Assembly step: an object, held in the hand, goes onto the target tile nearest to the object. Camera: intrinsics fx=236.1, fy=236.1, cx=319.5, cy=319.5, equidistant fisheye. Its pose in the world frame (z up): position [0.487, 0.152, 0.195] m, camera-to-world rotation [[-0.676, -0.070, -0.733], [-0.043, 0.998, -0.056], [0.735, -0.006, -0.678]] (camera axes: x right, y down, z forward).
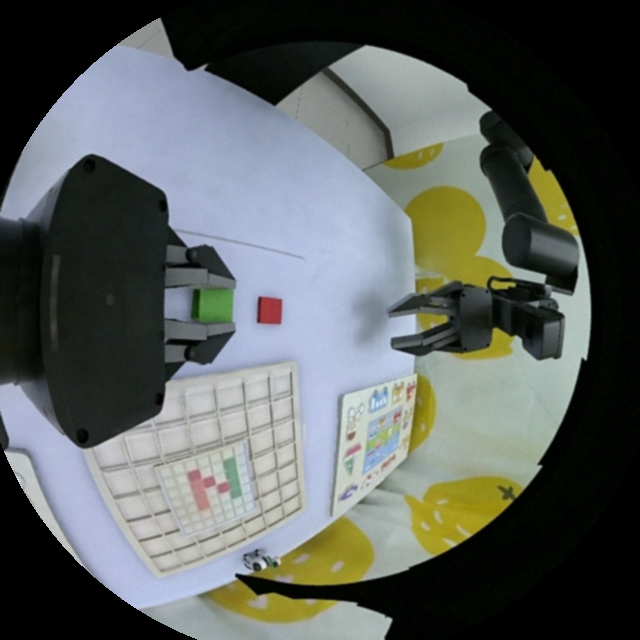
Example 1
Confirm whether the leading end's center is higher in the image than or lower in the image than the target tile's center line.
lower

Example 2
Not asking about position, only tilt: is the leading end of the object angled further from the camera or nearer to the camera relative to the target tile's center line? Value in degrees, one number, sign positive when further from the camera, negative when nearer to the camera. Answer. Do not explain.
15

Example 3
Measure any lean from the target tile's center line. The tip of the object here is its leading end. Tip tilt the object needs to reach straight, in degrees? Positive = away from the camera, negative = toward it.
-15°

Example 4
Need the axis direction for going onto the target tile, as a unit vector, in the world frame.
[0.00, 0.00, -1.00]

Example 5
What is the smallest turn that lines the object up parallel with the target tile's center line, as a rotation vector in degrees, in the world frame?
[3, -15, 0]

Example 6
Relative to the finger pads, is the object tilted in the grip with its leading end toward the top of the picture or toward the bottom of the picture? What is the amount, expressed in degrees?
Unclear from this view: somewhere between 43° up and 16° down. I'd look again from closer, or from another side.

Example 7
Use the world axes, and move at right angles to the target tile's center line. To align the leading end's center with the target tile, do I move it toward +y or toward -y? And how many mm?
-y, 3 mm

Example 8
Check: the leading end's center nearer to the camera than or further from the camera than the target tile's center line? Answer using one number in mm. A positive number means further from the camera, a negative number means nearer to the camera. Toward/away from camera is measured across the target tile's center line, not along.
-1

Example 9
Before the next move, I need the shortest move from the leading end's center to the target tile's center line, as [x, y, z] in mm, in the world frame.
[0.2, -3.3, 0.0]
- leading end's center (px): (215, 306)
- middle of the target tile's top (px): (207, 303)
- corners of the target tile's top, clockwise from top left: (194, 285), (222, 290), (220, 320), (191, 318)
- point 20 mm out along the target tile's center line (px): (216, 301)
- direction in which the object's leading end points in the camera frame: [-0.54, -0.03, 0.84]
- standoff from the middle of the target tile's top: 19 mm
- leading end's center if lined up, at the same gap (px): (215, 301)
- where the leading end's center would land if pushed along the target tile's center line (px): (207, 307)
